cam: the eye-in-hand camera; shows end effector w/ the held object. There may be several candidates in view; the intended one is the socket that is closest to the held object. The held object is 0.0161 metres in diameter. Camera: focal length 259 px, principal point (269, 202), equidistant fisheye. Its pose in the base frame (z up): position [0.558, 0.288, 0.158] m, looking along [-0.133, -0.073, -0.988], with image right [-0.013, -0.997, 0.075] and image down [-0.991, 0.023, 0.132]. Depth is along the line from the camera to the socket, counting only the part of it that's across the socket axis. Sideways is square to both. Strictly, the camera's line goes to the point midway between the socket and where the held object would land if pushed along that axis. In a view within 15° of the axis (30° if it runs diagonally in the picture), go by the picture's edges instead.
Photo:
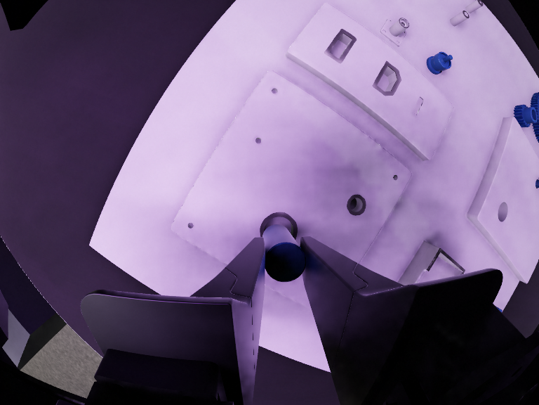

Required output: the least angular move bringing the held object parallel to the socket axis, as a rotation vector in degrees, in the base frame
[2, -4, 0]

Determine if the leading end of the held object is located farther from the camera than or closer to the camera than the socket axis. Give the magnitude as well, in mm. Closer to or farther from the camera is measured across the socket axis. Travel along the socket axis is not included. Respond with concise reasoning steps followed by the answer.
Leading end at (276, 238), socket at (278, 231)
Gap along the axis ≈ 2.4 mm
Pushed straight in, it lands at (276, 237)
Its miss has a component of 4.0 px farther from the camera
Scale that way ≈ 1.68 px/mm
Offset = 4.0 / 1.68 = 2.4 mm
Answer: 2.4 mm farther

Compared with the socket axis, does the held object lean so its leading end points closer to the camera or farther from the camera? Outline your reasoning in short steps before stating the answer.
Leading end at (276, 238)
30 mm back along its center line: (281, 250)
If it were straight, that would be at (283, 255)
The difference has a component of 5.2 px closer to the camera
At about 2.06 px/mm, that's 5.2 / 2.06 = 2.5 mm
Its rear end leans asin(2.5 / 30) = 5° that way, so its leading end points farther from the camera
Answer: Farther

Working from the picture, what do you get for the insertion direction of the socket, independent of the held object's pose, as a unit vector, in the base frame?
[0.00, 0.00, -1.00]

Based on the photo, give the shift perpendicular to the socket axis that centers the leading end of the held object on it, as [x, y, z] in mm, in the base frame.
[3.2, -1.7, 0.0]

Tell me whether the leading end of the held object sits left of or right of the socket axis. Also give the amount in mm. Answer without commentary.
2.7 mm left

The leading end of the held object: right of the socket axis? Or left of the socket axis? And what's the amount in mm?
2.7 mm left
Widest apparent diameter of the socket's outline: 30 px
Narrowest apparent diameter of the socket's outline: 29 px
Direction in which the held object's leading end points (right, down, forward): [-0.05, -0.05, 1.00]
